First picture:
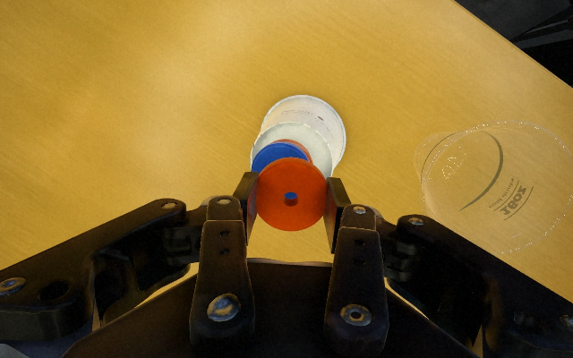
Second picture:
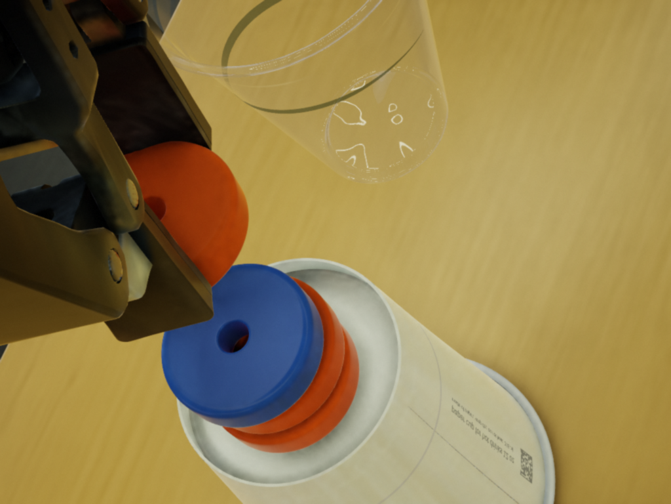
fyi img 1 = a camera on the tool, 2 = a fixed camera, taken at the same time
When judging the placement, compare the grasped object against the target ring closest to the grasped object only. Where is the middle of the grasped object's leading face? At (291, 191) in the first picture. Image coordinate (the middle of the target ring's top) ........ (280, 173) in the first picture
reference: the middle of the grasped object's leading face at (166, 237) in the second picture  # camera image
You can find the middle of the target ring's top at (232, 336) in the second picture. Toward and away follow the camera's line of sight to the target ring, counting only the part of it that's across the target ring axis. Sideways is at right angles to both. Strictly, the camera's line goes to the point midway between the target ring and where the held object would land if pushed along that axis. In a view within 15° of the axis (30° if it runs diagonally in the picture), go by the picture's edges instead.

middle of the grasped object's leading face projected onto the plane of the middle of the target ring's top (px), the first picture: (296, 174)

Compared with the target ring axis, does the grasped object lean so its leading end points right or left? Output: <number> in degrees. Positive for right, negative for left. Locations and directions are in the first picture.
-7

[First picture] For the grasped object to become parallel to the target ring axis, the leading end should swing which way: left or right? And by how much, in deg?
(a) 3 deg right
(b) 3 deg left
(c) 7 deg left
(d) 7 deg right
d
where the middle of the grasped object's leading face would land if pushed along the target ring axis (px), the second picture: (228, 296)
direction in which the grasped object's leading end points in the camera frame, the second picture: [0.28, 0.53, 0.80]
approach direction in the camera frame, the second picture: [0.35, 0.43, 0.84]

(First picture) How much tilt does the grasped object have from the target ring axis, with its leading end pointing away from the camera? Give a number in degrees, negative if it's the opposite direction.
-2

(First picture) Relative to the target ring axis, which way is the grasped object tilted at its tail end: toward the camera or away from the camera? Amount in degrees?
2 deg away

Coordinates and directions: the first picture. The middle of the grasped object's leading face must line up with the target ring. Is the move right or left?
left

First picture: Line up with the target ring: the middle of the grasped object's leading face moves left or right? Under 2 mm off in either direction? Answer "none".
left

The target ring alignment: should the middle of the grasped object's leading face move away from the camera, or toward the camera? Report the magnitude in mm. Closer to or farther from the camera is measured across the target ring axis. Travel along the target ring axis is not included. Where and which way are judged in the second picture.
8.2 mm toward

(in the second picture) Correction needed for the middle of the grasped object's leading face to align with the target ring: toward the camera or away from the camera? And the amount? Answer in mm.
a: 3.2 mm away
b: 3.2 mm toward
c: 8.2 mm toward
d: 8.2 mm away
c
